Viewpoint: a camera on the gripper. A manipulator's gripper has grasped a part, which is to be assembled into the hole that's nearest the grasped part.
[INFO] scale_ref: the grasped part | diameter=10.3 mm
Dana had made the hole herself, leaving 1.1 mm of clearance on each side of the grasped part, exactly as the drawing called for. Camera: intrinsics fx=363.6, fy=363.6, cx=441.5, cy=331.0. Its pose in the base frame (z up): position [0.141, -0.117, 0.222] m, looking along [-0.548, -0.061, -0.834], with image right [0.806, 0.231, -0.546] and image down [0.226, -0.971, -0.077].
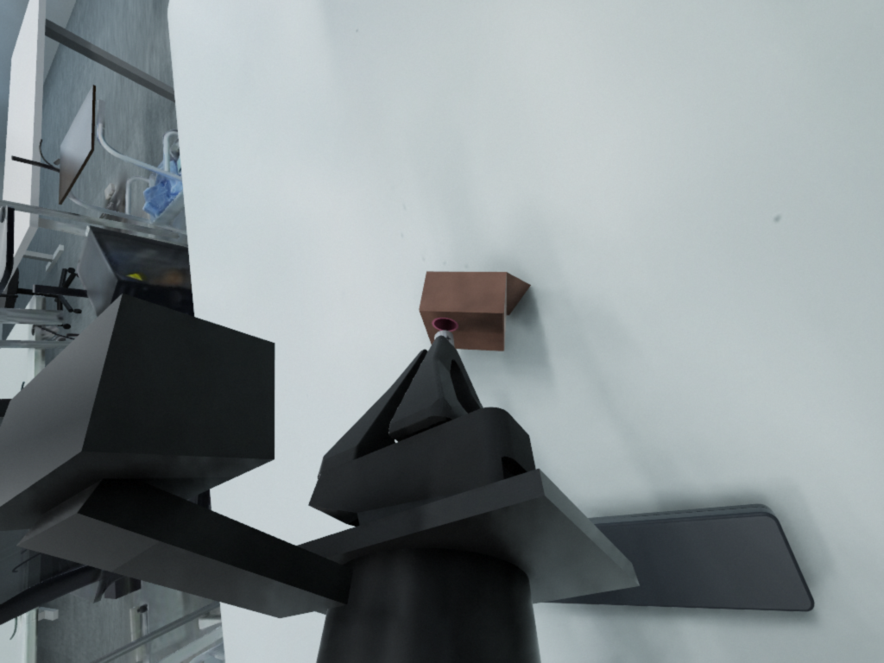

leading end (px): (443, 335)
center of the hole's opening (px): (445, 324)
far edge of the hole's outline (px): (444, 330)
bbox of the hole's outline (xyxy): [434, 318, 456, 330]
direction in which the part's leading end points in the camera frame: [-0.07, -0.73, 0.68]
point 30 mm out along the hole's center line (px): (437, 373)
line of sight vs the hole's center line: 59 deg
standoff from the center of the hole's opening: 6.9 mm
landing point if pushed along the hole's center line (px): (445, 324)

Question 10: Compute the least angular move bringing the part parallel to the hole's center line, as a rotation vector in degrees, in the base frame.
[7, -5, -15]

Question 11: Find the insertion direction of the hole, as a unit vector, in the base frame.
[-0.36, 0.83, -0.42]

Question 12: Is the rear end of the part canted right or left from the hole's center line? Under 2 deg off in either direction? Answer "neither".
right

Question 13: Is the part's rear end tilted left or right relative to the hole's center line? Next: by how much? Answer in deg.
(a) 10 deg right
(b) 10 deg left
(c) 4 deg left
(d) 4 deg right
a

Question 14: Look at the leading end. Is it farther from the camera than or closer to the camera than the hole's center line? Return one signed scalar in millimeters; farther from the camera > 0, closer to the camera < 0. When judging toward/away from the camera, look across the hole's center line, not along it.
-0.2

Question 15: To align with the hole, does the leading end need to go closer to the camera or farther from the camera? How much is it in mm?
0.2 mm farther

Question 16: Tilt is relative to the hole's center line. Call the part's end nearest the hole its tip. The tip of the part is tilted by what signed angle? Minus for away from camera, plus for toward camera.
-14°

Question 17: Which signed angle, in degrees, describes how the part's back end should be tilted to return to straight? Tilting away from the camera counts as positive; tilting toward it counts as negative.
+14°

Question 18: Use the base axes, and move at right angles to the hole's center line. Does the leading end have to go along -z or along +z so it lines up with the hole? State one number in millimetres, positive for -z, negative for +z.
0.1

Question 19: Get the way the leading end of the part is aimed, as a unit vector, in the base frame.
[-0.59, 0.65, -0.48]
